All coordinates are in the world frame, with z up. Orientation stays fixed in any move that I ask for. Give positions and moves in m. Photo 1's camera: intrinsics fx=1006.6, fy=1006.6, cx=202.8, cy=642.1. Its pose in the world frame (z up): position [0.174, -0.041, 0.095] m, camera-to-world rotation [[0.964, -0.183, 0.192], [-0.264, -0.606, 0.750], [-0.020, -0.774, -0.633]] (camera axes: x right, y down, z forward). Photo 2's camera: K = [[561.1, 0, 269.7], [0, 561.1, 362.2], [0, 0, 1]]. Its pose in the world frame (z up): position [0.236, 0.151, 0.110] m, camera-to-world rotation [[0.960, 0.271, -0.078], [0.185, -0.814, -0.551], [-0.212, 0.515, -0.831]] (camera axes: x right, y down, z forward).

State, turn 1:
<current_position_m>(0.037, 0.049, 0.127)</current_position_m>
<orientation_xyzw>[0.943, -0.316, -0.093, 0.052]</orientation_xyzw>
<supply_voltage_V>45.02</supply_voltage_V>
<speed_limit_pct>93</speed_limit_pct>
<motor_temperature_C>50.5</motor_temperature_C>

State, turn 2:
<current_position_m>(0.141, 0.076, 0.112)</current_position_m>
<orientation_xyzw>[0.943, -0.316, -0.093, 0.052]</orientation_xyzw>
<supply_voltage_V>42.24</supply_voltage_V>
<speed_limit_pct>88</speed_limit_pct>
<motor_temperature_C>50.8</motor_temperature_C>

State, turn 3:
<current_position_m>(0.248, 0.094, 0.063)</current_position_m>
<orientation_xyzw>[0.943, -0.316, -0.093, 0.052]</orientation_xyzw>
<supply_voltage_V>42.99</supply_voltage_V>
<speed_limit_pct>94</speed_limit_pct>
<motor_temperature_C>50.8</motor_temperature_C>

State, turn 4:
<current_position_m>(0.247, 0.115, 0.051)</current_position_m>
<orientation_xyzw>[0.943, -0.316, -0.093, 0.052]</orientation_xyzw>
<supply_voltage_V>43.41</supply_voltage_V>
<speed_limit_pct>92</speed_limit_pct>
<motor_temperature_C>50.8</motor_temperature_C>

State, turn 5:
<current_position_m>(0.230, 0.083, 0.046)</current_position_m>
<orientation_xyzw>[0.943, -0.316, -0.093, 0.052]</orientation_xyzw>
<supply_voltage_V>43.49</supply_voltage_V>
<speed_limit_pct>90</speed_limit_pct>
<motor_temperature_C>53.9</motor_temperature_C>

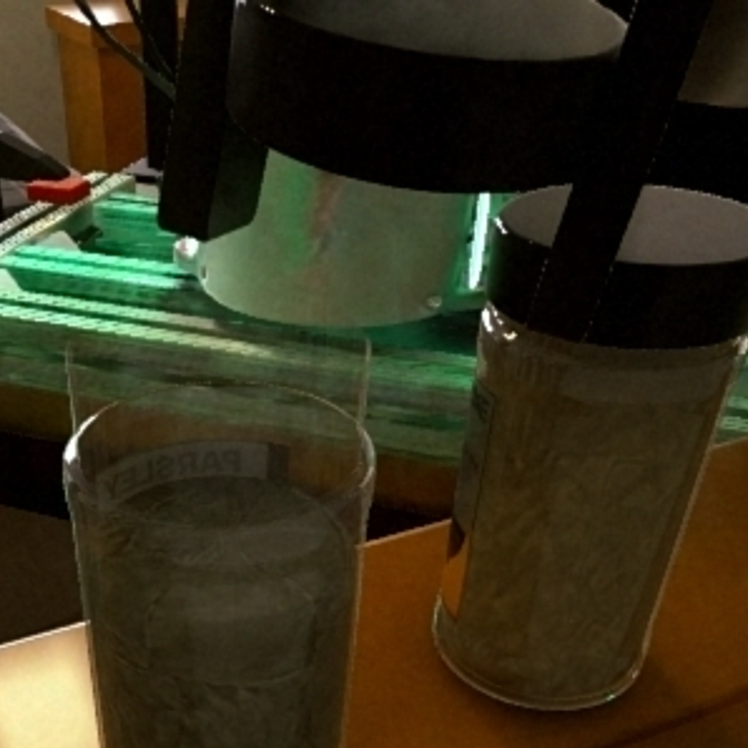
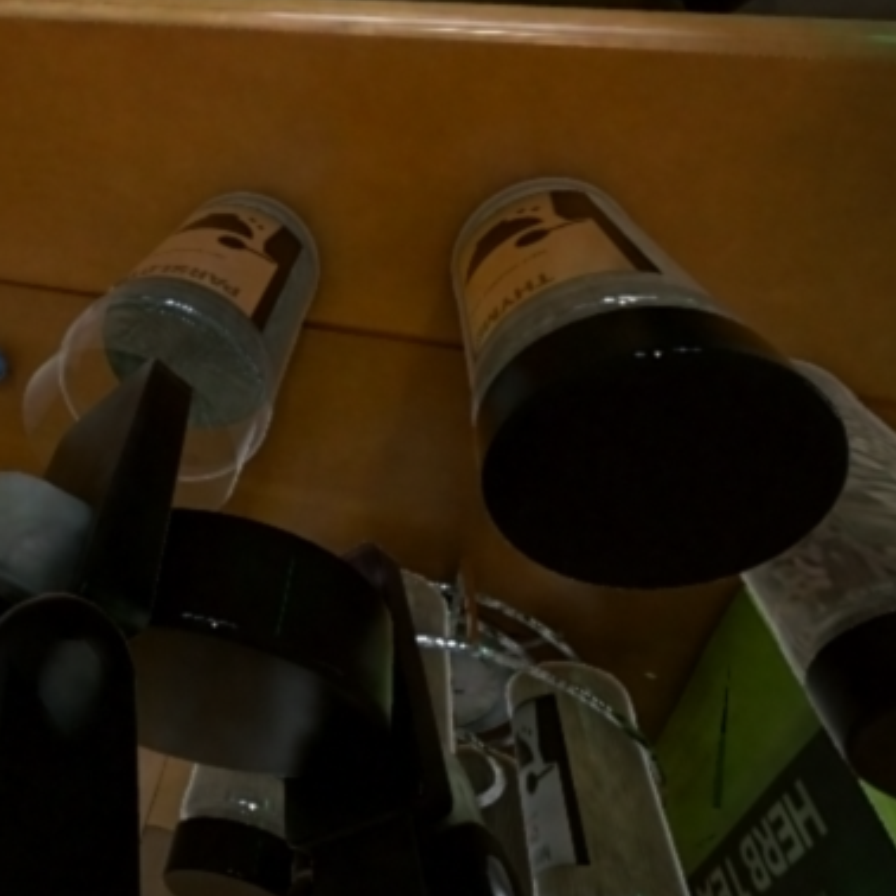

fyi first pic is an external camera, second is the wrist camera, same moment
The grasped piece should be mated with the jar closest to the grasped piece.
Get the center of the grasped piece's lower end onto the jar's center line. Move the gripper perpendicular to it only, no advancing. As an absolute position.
(0.205, 0.082, 0.046)
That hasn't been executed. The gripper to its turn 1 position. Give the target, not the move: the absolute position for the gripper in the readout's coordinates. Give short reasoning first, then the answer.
Now at (0.230, 0.083, 0.046)
Move by (-0.193, -0.034, 0.081)
x: 0.230 - 0.193 = 0.037
y: 0.083 - 0.034 = 0.049
z: 0.046 + 0.081 = 0.127
Final answer: (0.037, 0.049, 0.127)
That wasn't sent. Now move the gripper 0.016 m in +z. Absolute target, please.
(0.230, 0.083, 0.062)
